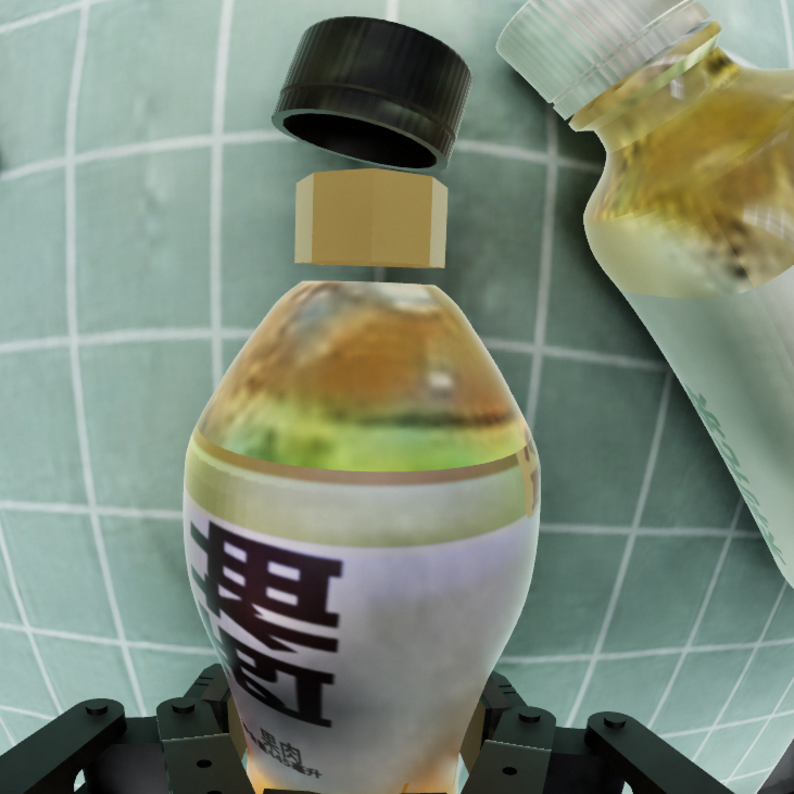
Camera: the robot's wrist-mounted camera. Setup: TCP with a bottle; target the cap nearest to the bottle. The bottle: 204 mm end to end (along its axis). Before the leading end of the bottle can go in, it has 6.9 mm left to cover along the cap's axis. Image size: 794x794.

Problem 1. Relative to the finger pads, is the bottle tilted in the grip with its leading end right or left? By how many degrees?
0°

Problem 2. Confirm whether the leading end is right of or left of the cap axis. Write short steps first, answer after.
Leading end at [372, 183], cap at [359, 142]
Gap along the axis ≈ 6.9 mm
Pushed straight in, it lands at [383, 148]
Its miss has a component of 24.3 px right
Scale that way ≈ 5.93 px/mm
Offset = 24.3 / 5.93 = 4.1 mm
=> right

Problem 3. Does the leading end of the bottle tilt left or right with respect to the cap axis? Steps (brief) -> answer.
Leading end at [372, 183]
50 mm back along its center line: [363, 459]
If it were straight, that would be at [298, 449]
The difference has a component of 65.0 px right
At about 5.36 px/mm, that's 65.0 / 5.36 = 12.1 mm
Its tail end leans asin(12.1 / 50) = 14° that way, so its leading end points left
=> left

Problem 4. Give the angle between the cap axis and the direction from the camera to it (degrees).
75°

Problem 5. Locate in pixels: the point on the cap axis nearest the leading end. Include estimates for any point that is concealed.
[348, 177]
